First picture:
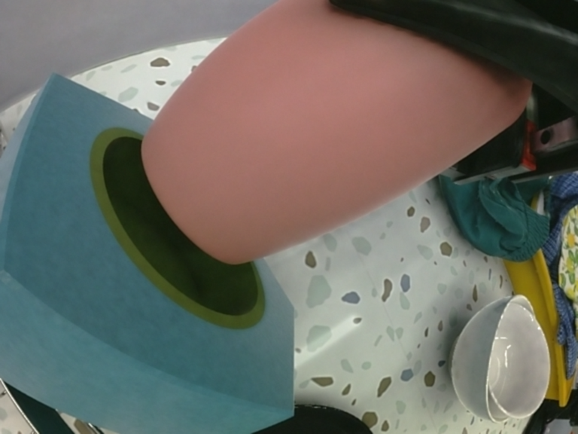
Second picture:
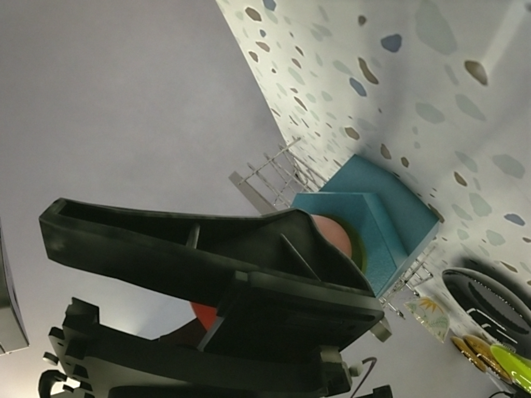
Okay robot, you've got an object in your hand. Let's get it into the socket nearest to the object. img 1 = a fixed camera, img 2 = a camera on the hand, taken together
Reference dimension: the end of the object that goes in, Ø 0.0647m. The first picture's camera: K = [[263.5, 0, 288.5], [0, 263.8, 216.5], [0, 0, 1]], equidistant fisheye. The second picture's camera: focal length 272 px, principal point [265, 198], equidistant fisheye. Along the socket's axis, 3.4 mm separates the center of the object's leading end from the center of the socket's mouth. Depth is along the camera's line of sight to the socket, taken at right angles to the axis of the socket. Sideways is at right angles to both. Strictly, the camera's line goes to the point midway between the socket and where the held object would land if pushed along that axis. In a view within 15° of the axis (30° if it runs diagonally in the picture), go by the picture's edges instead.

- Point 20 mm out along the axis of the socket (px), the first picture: [240, 176]
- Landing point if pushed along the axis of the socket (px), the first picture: [188, 203]
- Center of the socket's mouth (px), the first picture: [190, 218]
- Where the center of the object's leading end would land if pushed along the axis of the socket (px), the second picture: [324, 247]
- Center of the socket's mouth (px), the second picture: [325, 257]
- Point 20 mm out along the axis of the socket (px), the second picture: [313, 263]
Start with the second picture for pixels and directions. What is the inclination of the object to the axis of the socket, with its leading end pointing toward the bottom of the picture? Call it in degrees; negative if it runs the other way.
-4
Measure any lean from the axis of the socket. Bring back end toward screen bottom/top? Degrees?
Toward screen top, 4°
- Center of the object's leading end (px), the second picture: [322, 248]
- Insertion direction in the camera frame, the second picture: [0.67, -0.05, 0.74]
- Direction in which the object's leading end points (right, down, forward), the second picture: [0.64, -0.10, 0.76]
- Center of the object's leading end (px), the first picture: [196, 196]
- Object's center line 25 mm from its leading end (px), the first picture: [258, 151]
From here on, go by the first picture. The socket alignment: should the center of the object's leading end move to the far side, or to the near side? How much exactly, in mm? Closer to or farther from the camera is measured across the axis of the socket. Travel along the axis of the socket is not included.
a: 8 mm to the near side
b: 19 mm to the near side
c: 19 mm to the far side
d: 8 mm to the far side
a
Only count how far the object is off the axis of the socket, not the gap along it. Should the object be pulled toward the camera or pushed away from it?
pulled
